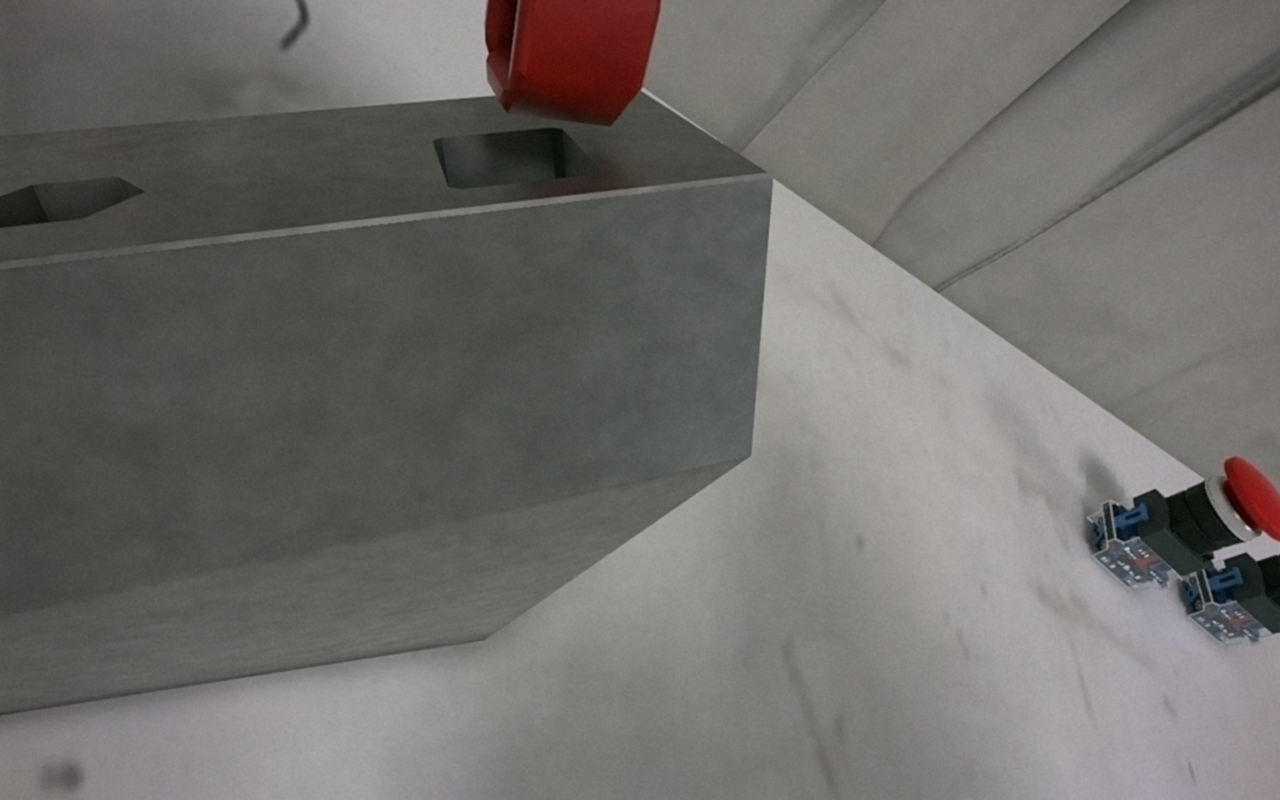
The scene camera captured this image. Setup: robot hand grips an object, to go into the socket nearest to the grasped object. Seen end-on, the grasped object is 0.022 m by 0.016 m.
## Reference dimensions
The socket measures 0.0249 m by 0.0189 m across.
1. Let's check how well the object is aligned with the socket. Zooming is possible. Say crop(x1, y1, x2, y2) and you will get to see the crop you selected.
crop(280, 0, 780, 500)
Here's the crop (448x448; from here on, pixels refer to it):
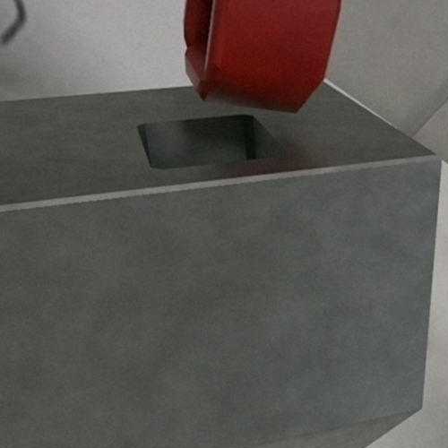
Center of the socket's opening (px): (207, 138)
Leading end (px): (243, 96)
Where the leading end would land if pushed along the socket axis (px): (246, 134)
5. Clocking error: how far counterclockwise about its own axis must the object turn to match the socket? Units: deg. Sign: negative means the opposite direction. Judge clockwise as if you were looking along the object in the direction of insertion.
-2
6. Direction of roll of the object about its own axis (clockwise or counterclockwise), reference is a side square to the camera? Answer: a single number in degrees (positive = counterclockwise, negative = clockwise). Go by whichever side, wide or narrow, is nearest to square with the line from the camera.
16
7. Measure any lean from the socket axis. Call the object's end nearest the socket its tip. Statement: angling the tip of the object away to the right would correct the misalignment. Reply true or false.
true
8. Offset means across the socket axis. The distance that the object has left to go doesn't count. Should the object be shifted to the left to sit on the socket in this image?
Yes
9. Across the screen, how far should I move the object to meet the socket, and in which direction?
5.9 mm to the left
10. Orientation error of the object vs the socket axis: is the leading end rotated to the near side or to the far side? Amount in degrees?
Far side, 5°
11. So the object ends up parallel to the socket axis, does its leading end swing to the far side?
No
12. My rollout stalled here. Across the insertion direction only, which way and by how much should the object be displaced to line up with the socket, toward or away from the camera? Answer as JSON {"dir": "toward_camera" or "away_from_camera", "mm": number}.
{"dir": "toward_camera", "mm": 1.2}
